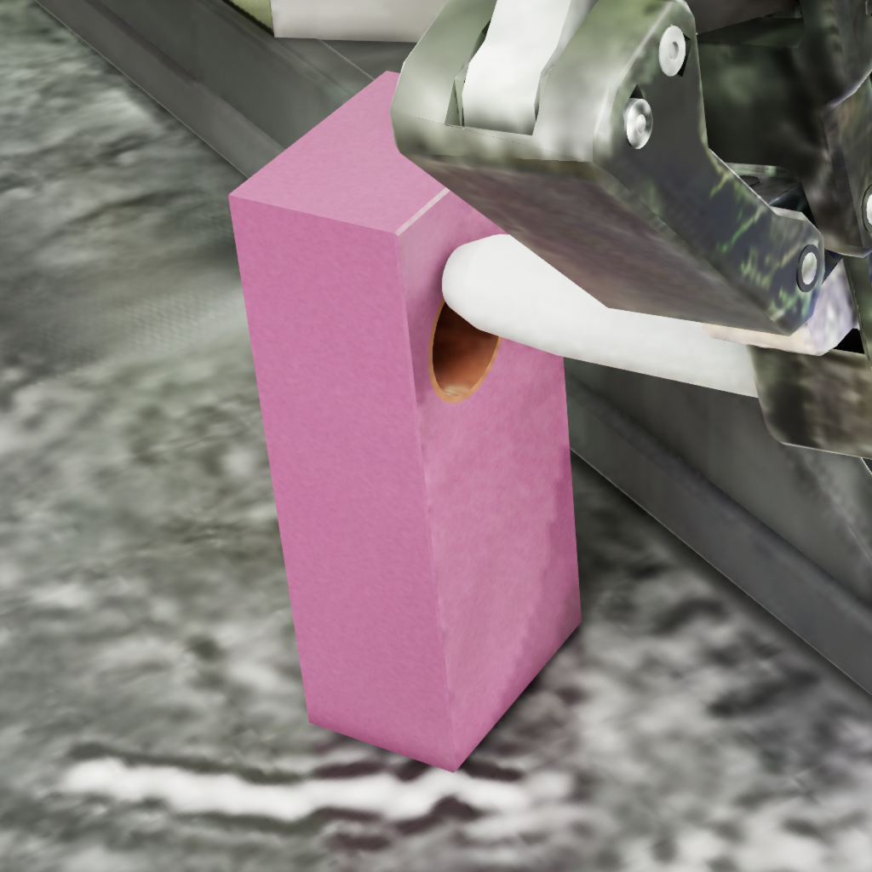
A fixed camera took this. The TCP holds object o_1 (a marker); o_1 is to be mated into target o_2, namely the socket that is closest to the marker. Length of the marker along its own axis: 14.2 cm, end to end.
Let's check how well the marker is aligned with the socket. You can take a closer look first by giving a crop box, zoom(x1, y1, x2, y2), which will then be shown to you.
zoom(270, 20, 720, 470)
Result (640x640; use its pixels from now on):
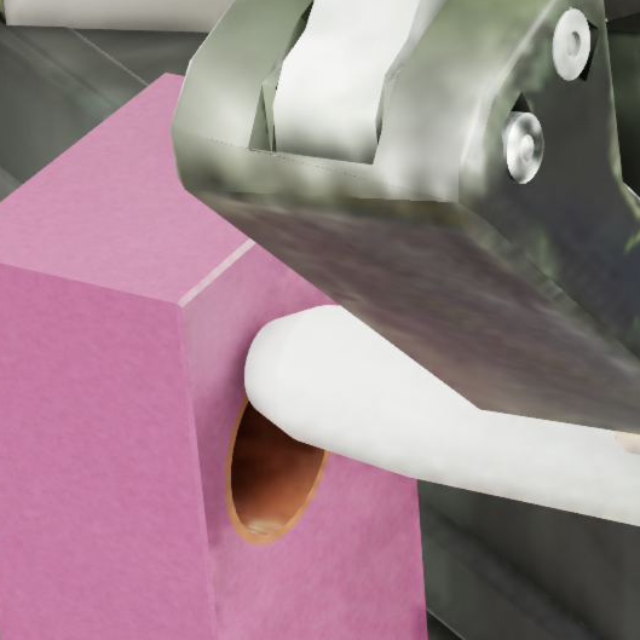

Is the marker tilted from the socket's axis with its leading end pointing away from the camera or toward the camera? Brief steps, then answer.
If it were straight, the marker would be seen about 61° from end-on
It's seen about 58° from end-on
Its back end leans 61 - 58 = 3° toward the camera, so its leading end points away from the camera
Answer: Away

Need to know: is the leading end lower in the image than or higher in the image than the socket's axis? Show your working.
Leading end at [268, 365], socket at [281, 443]
Gap along the axis ≈ 1.0 mm
Pushed straight in, it lands at [260, 363]
Its miss has a component of 73.2 px up in the image
Scale that way ≈ 8.97 px/mm
Offset = 73.2 / 8.97 = 8.2 mm
Answer: Higher

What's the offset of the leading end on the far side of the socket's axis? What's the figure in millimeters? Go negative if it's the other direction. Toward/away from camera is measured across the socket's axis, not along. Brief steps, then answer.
Leading end at [268, 365], socket at [281, 443]
Gap along the axis ≈ 1.0 mm
Pushed straight in, it lands at [260, 363]
Its miss has a component of 39.5 px toward the camera
Scale that way ≈ 4.27 px/mm
Offset = 39.5 / 4.27 = 9.3 mm
Answer: -9.3

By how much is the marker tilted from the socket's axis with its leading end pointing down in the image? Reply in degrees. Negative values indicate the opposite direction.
3
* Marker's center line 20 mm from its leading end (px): [423, 392]
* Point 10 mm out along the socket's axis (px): [358, 463]
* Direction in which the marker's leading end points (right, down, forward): [-0.83, -0.18, 0.53]
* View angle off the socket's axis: 62 deg
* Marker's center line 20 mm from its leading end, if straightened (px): [427, 403]
